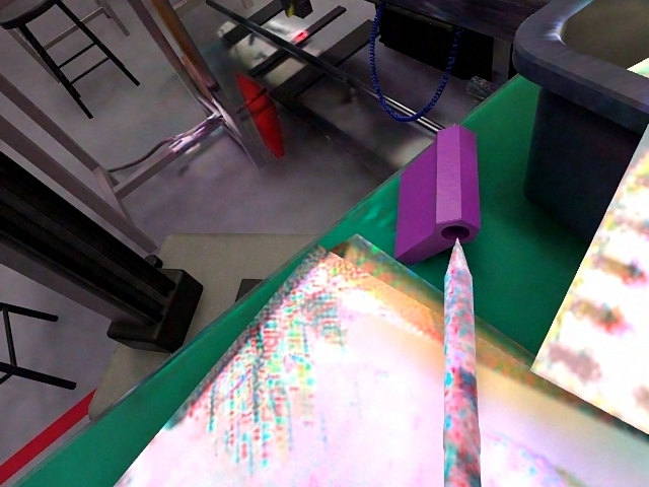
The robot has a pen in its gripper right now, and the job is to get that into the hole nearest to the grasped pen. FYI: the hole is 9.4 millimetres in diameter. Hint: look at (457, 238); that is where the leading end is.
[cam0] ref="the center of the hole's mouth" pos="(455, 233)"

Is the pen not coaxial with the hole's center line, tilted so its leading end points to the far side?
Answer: yes

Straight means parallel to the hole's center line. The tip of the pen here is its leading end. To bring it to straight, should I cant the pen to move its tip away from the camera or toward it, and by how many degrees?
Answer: Tip toward the camera, 6°

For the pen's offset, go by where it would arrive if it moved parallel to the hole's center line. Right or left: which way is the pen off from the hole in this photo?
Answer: It's off to the right.

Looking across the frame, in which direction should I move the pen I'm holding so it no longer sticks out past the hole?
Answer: To the left.

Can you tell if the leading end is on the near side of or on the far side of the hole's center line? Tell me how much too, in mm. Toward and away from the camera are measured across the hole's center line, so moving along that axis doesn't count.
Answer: 0 mm

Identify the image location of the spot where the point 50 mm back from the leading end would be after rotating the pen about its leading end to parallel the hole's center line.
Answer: (459, 389)

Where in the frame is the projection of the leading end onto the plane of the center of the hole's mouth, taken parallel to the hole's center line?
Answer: (457, 232)

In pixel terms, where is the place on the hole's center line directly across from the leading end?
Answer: (455, 239)
